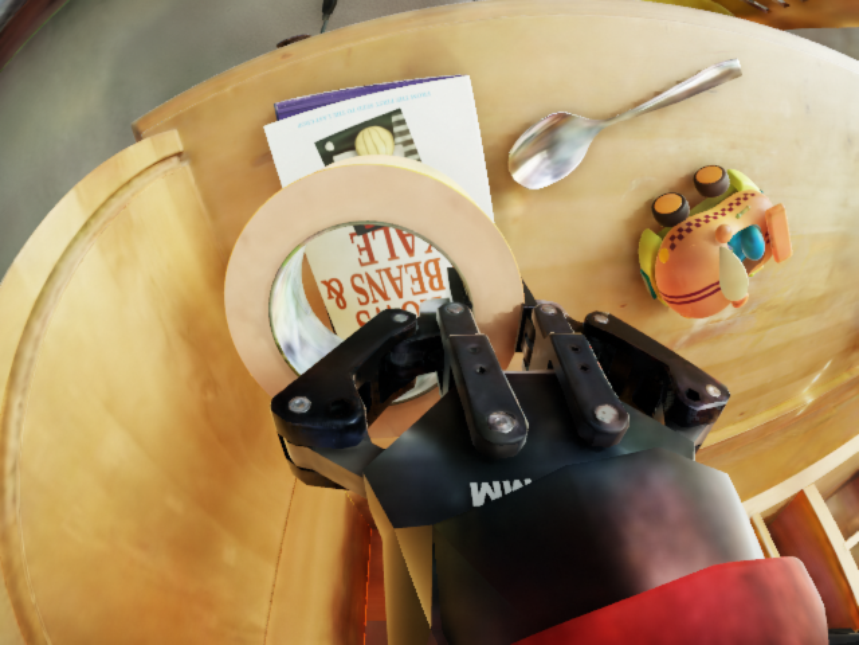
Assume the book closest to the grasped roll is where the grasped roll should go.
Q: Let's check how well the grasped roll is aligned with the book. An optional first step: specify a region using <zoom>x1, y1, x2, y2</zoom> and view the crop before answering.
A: <zoom>200, 0, 700, 500</zoom>
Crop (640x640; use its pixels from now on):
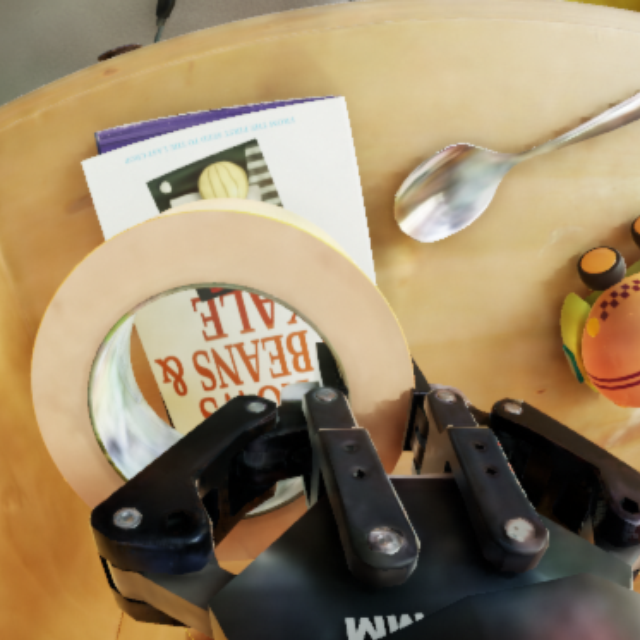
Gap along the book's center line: 29 mm
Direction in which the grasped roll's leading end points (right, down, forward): [-0.04, -0.47, 0.88]

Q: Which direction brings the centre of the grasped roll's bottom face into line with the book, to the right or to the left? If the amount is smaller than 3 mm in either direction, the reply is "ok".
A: Right
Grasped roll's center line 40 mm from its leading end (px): [216, 407]
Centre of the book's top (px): [258, 327]
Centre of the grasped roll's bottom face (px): [226, 358]

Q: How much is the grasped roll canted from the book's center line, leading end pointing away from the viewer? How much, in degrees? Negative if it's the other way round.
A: 5

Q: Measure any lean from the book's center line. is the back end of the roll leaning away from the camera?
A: no
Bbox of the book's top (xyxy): [78, 92, 398, 496]
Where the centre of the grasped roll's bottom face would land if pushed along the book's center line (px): [233, 327]
